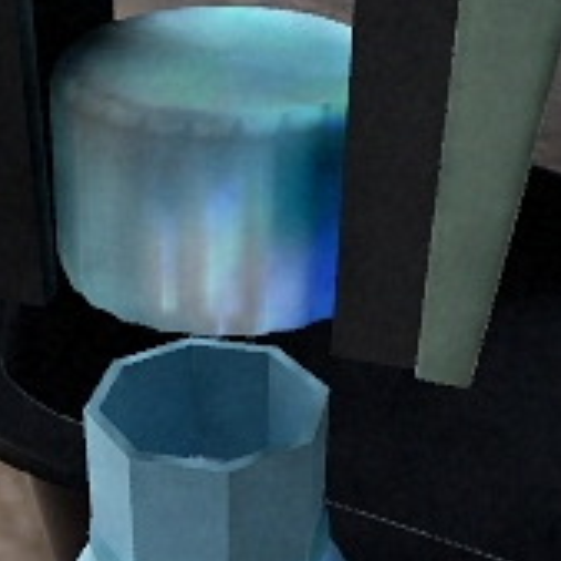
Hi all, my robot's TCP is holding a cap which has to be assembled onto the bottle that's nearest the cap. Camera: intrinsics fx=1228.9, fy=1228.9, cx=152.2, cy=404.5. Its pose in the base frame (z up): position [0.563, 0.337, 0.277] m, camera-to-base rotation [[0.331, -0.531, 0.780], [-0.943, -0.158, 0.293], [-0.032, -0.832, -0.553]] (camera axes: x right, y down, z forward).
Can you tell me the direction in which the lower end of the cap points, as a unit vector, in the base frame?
[0.01, 0.02, -1.00]
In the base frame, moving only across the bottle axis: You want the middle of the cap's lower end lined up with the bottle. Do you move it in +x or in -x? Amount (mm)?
2 mm +x
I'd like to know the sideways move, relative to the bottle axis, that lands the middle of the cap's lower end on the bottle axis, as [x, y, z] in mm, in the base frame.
[1.9, 2.1, 0.0]
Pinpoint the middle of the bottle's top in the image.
(207, 399)
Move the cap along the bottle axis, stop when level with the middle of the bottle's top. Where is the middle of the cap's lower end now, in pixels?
(221, 411)
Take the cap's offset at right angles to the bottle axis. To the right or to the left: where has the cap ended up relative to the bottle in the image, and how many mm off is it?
To the right, 1 mm
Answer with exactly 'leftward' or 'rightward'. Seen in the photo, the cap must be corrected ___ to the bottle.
leftward
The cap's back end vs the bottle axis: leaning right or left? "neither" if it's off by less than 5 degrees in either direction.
neither
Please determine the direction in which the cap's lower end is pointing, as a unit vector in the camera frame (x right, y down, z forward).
[0.02, 0.82, 0.57]
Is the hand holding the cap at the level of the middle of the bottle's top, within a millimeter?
no
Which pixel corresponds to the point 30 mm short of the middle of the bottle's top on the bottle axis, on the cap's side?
(205, 134)
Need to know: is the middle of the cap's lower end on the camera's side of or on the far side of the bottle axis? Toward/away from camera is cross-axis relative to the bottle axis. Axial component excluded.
camera's side
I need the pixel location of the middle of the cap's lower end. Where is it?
(221, 253)
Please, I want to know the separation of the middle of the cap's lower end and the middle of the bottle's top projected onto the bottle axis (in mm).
19
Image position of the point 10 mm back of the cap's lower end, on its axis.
(223, 157)
